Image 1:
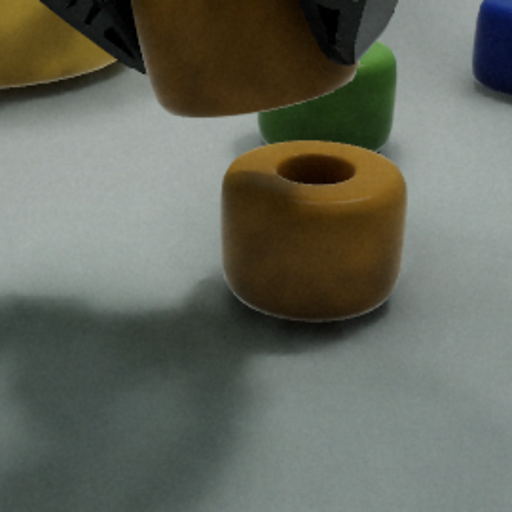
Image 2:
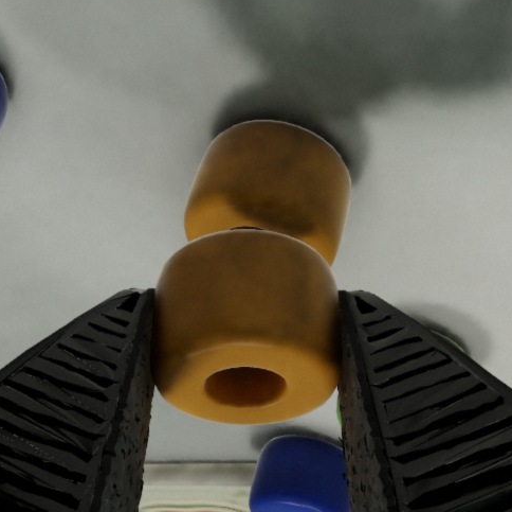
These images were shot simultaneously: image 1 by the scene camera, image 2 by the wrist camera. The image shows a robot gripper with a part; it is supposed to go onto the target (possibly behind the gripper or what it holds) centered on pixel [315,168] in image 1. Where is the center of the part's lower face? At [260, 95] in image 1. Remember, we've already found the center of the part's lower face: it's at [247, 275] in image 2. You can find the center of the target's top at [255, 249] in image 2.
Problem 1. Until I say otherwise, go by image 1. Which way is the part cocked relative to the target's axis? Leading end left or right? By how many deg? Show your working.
Leading end at [260, 95]
10 mm back along its center line: [246, 16]
If it were straight, that would be at [261, 17]
The difference has a component of 15.4 px left
At about 7.82 px/mm, that's 15.4 / 7.82 = 2.0 mm
Its back end leans asin(2.0 / 10) = 12° that way, so its leading end points right
Answer: 12 deg right

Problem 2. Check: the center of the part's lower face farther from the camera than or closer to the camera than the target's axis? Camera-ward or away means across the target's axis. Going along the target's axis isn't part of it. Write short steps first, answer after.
Image 1: leading end at [260, 95], target at [315, 168]
Image 2: leading end at [247, 275], target at [255, 249]
Let g be the gap along the axis, d the offset away from image 1's camera, and s the offset to the right in image 1
s ≈ -8.0 mm
In image 1 it looks 9.2 mm out along the axis: 0.93 g + 0.37 d + 0.01 s = 9.2
In image 2 it looks -0.1 mm across the axis (right is positive): 0.66 d - 0.75 s = -0.1
Solving: g = 13.7 mm, d = -9.2 mm
Answer: Closer

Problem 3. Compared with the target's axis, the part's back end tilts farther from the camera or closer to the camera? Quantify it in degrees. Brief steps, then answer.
If it were straight, the part would be seen about 72° from end-on
It's seen about 80° from end-on
Its back end leans 80 - 72 = 8° farther from the camera, so its leading end points closer to the camera
Answer: 8 deg farther

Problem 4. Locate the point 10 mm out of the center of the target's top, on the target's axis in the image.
[318, 101]

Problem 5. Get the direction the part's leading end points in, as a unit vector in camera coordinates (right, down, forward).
[0.17, 0.89, 0.43]

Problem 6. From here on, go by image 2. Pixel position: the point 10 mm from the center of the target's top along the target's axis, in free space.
[241, 296]

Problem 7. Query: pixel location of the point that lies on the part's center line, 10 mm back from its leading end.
[246, 332]

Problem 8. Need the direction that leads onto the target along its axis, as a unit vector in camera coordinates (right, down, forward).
[0.24, -0.74, 0.62]

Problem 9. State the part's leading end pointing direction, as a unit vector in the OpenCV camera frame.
[0.01, -0.77, 0.64]

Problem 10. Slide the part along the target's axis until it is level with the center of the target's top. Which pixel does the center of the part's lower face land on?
[267, 207]

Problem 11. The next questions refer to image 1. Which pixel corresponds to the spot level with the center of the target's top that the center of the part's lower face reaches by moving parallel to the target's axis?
[258, 191]
